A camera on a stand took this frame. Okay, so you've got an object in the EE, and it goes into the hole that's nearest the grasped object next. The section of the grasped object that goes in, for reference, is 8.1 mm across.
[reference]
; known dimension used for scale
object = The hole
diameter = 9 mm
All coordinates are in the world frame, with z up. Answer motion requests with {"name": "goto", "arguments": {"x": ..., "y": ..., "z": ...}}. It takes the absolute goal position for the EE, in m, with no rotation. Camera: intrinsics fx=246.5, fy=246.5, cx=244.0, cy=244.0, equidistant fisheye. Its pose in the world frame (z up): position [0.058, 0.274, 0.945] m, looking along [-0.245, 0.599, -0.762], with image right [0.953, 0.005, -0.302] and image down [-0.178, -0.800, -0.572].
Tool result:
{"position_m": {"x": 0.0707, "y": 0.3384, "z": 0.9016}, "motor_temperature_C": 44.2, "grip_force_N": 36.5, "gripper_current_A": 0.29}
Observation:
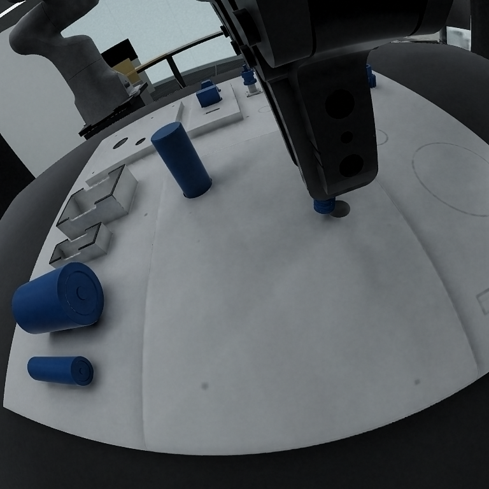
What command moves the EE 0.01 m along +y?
{"name": "goto", "arguments": {"x": 0.0707, "y": 0.3484, "z": 0.9016}}

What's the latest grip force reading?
36.5 N
